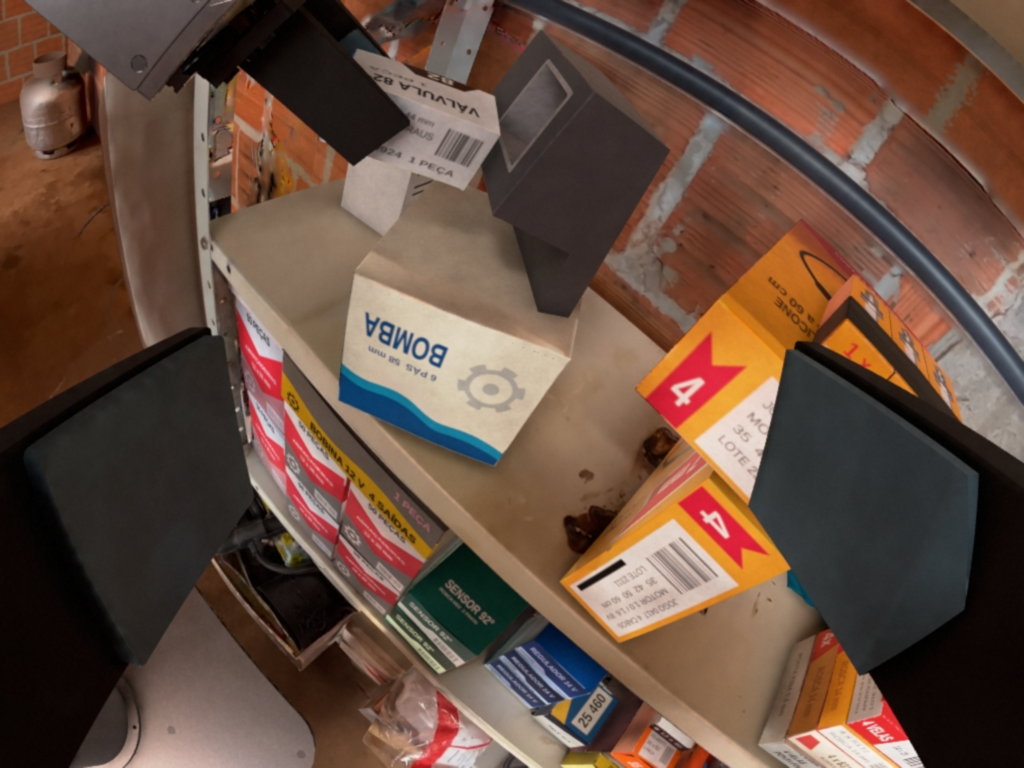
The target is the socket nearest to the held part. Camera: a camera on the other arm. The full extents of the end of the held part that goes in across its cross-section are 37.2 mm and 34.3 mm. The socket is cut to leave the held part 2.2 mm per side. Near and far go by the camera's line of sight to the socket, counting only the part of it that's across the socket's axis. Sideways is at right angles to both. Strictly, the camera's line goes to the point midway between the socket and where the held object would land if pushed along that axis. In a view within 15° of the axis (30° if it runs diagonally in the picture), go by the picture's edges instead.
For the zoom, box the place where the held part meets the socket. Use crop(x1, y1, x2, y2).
crop(310, 10, 590, 290)
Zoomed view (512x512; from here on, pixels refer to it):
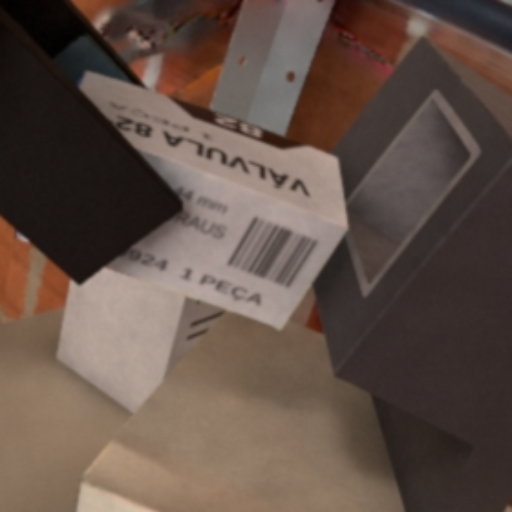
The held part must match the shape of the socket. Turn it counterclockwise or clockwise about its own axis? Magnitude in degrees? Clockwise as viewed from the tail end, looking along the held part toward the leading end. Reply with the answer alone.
counterclockwise, 7 deg
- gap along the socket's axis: 6 mm
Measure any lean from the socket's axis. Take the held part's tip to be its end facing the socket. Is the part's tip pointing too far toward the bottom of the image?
No
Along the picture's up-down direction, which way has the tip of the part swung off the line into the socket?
Upward
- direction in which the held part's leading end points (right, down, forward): [0.85, 0.18, 0.50]
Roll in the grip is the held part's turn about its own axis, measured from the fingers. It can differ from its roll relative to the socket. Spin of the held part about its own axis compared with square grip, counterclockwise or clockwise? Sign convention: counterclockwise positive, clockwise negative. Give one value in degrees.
-7
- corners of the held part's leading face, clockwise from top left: (339, 157), (351, 230), (281, 332), (277, 251)
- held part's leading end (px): (310, 241)
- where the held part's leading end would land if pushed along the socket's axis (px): (331, 252)
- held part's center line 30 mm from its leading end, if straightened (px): (208, 190)
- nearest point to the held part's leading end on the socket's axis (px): (380, 173)
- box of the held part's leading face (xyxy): [277, 157, 351, 332]
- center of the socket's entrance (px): (402, 186)
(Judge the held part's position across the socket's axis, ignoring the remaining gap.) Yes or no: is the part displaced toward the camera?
No
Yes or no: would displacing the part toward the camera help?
Yes
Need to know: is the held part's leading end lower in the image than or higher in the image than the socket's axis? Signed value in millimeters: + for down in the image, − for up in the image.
23
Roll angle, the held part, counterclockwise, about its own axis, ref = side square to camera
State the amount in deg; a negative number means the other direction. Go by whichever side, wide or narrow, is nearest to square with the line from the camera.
-29
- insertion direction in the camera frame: [0.80, 0.23, 0.55]
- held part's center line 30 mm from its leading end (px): (202, 200)
